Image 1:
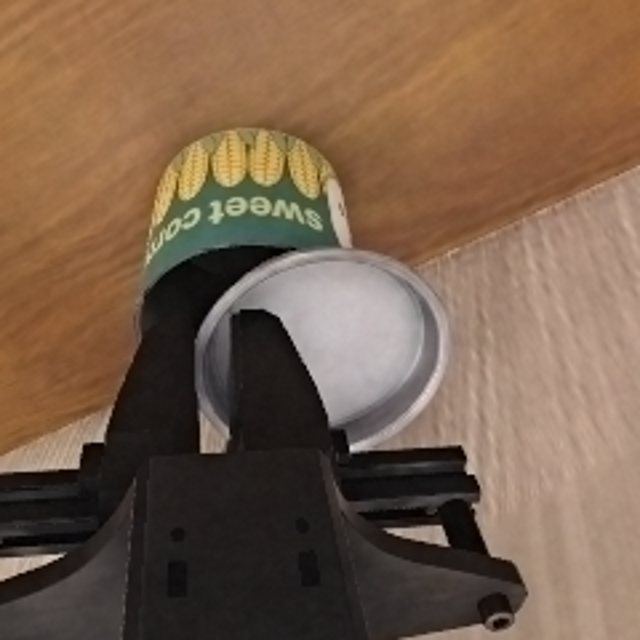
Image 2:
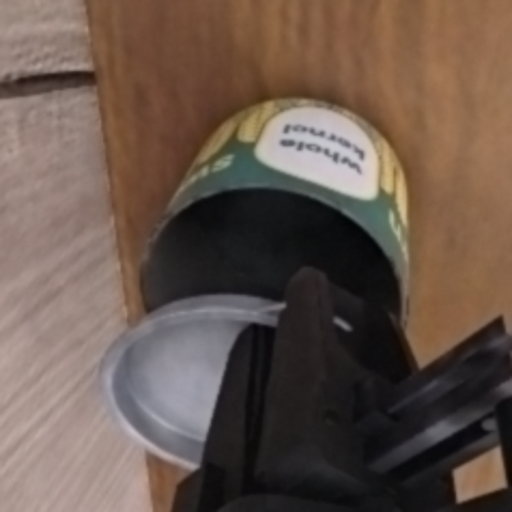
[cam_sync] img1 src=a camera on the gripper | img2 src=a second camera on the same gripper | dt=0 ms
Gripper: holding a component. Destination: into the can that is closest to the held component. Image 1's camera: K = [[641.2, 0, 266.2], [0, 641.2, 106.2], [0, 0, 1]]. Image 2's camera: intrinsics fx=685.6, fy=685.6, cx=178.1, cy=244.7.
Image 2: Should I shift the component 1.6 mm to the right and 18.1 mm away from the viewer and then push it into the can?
Not yet. That move goes the wrong way. Tilt the component's back end 7° to the left and 8° toward the viewer, pivoting on its leading end. Move the component 1.6 mm to the right and 18.1 mm toward the viewer. Then push it straight in.
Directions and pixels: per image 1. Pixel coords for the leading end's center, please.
(317, 340)
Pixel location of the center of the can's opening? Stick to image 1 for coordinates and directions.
(251, 326)
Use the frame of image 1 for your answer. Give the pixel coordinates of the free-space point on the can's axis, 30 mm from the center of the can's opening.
(252, 426)
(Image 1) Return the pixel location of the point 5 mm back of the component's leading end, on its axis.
(321, 354)
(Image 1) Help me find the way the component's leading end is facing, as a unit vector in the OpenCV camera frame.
[-0.12, -0.35, 0.93]
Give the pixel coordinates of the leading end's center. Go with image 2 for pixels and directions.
(238, 378)
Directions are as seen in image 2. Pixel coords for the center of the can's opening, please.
(267, 302)
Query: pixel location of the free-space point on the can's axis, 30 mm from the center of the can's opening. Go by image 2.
(243, 387)
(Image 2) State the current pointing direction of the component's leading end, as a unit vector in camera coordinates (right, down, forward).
[0.16, -0.66, 0.74]
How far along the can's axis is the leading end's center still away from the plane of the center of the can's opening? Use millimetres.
9.1 mm
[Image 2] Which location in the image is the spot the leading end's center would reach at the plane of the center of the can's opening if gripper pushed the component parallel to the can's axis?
(245, 354)
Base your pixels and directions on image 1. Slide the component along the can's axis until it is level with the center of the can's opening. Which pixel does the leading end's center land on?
(314, 313)
